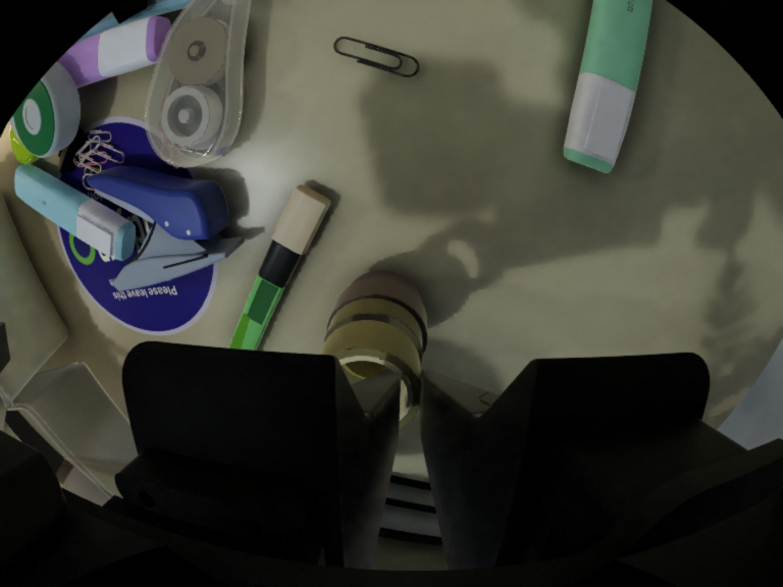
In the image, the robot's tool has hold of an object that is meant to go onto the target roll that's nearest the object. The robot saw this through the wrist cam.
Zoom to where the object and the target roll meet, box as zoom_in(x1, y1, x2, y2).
zoom_in(270, 230, 470, 430)
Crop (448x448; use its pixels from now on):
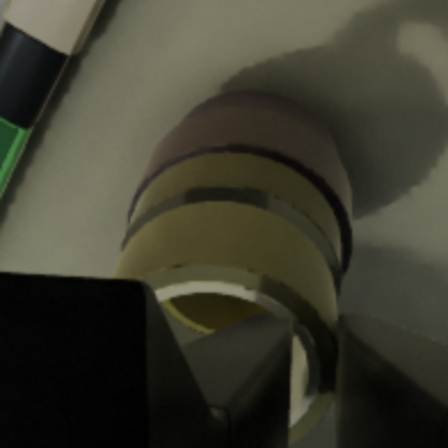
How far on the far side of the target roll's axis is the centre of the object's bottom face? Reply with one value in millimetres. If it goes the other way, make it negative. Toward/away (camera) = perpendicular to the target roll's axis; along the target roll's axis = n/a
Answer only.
-8.0
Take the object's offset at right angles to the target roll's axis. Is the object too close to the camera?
Yes.
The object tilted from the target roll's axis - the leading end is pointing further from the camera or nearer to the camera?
further
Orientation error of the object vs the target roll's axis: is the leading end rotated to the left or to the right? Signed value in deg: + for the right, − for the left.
-0.9
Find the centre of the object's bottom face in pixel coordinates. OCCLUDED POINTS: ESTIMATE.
[223, 300]
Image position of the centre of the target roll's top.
[228, 281]
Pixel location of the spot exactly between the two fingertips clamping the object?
[306, 353]
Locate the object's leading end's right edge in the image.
[333, 317]
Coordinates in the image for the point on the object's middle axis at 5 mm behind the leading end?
[220, 318]
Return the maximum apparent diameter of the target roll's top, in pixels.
224
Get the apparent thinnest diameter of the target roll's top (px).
174
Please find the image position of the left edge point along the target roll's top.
[117, 260]
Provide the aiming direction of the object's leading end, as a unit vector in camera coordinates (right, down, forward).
[0.03, -0.37, 0.93]
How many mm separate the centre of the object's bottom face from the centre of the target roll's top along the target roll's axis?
14.5 mm
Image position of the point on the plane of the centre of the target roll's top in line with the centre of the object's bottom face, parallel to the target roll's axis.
[233, 243]
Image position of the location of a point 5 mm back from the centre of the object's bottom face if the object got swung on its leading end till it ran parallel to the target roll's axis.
[219, 321]
